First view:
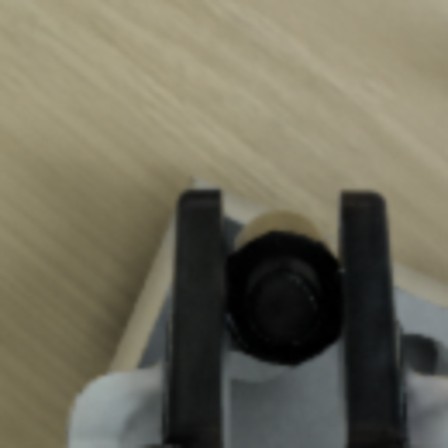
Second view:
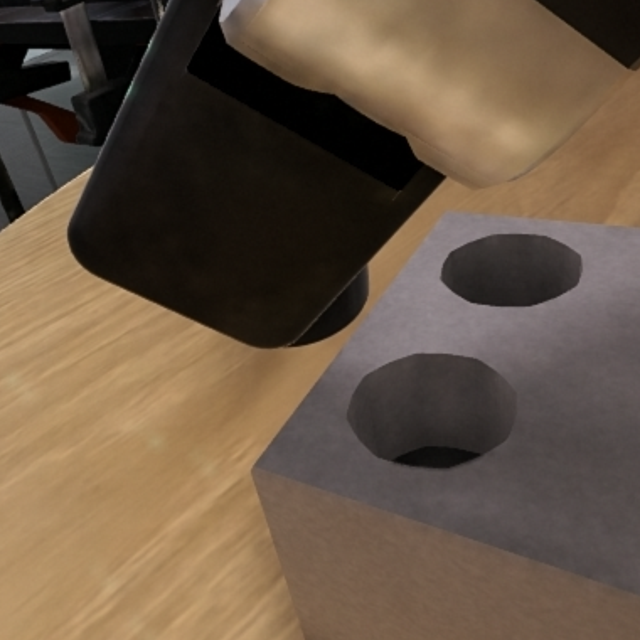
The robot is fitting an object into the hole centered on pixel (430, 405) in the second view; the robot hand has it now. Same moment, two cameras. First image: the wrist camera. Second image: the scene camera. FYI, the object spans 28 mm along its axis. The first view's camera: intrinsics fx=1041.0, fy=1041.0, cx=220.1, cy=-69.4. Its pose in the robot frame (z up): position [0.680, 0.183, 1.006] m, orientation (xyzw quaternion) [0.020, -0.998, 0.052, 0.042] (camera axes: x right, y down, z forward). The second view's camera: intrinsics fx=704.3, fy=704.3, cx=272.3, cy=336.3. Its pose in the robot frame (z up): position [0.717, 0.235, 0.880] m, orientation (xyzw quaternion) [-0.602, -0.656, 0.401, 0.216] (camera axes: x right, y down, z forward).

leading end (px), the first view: [281, 262]
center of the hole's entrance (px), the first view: [253, 324]
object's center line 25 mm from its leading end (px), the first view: [284, 303]
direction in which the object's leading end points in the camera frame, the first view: [0.04, 0.09, 0.99]
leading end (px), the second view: [296, 296]
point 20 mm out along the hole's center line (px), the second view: [416, 256]
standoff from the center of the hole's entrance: 14.6 mm
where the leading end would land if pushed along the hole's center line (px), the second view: [317, 394]
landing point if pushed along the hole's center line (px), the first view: [269, 244]
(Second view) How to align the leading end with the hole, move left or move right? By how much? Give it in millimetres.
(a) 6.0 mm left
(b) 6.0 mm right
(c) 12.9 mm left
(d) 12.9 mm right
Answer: d
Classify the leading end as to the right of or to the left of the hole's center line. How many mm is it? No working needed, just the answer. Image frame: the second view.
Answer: left, 12.9 mm
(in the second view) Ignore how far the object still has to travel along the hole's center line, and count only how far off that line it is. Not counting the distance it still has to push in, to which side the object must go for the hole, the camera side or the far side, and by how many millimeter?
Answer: To the camera side, 4.7 mm.
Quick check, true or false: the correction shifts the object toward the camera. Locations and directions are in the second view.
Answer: True
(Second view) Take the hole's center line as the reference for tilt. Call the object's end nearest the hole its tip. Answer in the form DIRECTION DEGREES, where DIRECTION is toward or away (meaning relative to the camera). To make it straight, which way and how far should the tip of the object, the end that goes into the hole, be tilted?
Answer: toward 7
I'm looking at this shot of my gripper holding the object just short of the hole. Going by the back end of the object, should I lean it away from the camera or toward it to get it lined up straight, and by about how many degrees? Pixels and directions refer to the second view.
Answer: Away from the camera, 7°
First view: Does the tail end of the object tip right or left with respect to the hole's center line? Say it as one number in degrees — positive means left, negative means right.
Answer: 7
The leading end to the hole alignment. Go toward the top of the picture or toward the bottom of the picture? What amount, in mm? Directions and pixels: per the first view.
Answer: down, 13.4 mm
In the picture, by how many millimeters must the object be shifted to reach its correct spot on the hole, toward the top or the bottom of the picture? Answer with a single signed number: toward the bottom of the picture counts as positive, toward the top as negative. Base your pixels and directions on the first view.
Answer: +13.4 mm
